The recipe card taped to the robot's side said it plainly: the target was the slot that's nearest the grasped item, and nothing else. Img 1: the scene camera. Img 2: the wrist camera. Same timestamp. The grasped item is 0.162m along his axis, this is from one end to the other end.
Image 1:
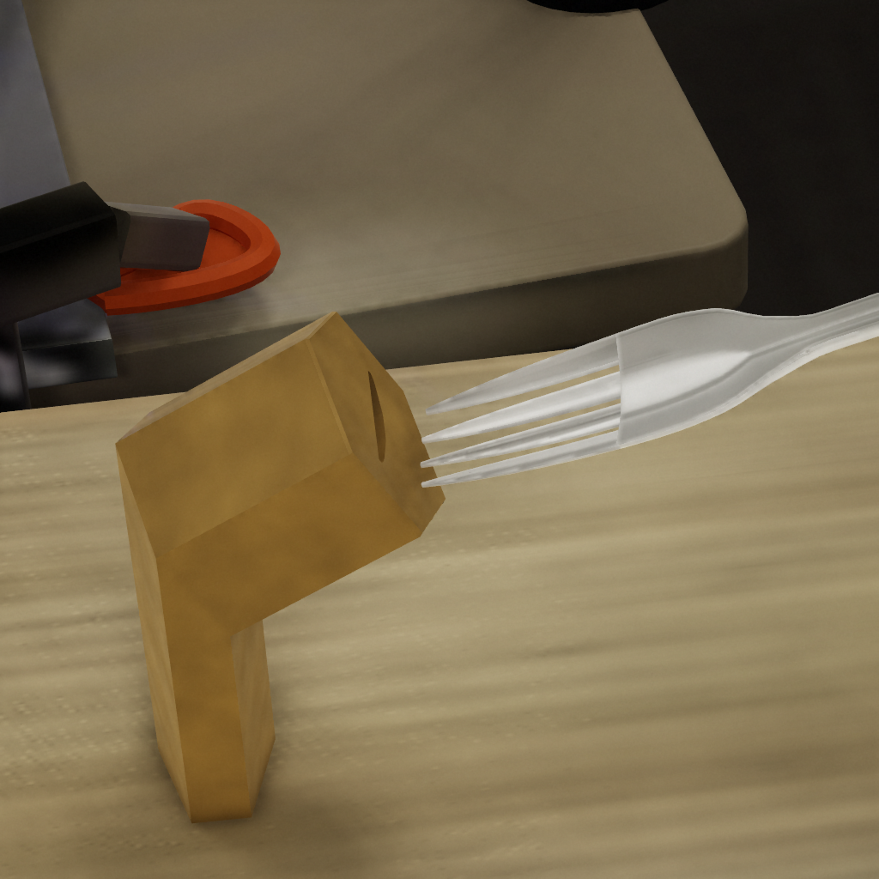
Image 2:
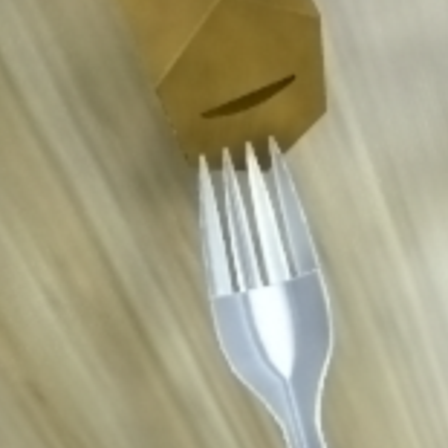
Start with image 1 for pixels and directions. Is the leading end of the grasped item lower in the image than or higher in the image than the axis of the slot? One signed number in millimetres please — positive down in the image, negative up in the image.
7.7
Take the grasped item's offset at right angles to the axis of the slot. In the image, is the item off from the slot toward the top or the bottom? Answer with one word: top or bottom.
bottom
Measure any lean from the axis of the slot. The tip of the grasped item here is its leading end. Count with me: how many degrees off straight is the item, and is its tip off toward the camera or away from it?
4 degrees, away from the camera.
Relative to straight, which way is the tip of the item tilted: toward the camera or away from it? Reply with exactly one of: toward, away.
away
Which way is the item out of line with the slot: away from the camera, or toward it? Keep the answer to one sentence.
It is out of line toward the camera.
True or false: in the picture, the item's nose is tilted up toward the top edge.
True
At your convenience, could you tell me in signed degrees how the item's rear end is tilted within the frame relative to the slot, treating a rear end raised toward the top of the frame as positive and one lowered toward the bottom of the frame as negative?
-11°
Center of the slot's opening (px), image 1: (378, 420)
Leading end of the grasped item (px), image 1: (420, 451)
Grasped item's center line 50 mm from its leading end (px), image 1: (703, 369)
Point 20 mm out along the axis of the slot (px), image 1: (481, 365)
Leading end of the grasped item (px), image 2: (235, 144)
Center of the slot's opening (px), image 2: (249, 101)
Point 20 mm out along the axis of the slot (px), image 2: (280, 168)
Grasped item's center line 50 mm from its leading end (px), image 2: (280, 344)
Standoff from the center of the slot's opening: 4.5 mm
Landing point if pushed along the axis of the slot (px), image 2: (229, 130)
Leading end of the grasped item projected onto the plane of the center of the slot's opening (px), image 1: (397, 463)
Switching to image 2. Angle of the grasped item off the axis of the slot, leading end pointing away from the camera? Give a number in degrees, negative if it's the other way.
-6
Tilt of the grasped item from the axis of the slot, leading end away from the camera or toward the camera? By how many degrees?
Toward, 6°
